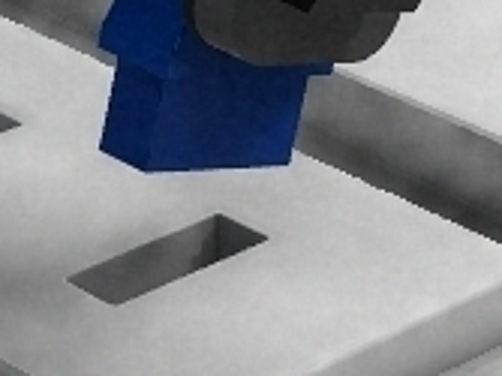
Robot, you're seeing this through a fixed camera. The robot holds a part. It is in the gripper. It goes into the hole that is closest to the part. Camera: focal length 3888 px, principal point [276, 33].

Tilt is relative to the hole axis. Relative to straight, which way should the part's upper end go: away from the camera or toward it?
Its upper end should go toward the camera.

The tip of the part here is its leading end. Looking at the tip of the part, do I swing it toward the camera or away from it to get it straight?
Away

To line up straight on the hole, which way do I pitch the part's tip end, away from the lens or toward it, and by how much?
Away from the lens, 10°

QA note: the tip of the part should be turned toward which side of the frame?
Right

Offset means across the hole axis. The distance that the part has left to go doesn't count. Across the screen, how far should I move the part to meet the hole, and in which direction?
3 mm to the left

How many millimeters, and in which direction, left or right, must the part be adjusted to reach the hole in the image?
3 mm, left

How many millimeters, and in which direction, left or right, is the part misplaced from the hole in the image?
3 mm, right
